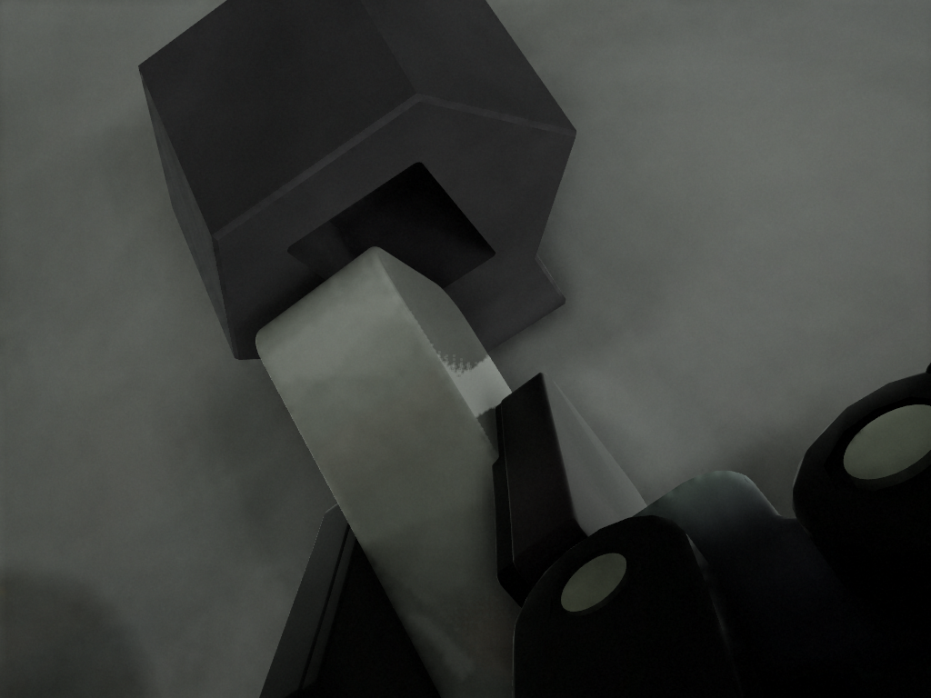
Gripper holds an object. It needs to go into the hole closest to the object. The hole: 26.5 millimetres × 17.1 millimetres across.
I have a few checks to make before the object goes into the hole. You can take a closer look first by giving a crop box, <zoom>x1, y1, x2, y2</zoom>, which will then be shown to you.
<zoom>80, 140, 620, 680</zoom>
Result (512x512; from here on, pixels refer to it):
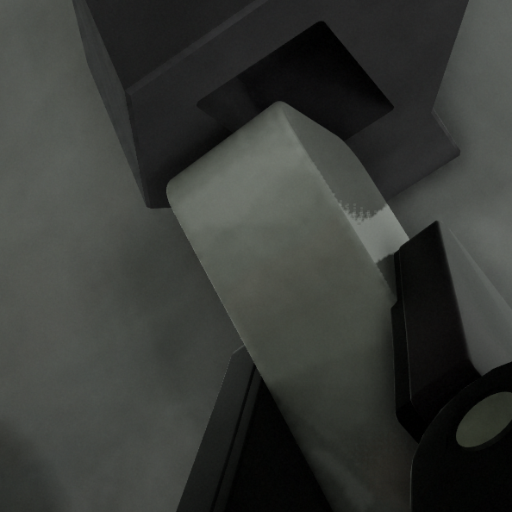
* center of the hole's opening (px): [305, 106]
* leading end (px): [260, 156]
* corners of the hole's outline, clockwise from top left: [193, 104], [321, 17], [395, 108], [291, 175]
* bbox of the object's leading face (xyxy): [158, 90, 344, 207]
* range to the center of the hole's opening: 10.4 cm
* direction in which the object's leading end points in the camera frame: [-0.50, -0.81, 0.32]
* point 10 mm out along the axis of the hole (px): [339, 170]
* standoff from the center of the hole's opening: 3 mm
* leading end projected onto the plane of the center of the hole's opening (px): [249, 134]
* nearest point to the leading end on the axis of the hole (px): [316, 127]
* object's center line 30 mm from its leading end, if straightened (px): [369, 376]
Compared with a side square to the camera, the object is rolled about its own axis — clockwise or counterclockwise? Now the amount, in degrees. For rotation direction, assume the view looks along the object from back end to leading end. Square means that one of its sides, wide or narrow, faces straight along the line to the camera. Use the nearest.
counterclockwise, 16 degrees
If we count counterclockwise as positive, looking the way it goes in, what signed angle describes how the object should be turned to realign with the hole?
-3°
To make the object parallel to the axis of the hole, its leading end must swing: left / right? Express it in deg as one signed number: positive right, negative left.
3
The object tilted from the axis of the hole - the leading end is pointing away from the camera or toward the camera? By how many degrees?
toward, 5 degrees
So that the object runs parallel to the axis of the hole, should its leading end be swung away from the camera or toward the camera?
away
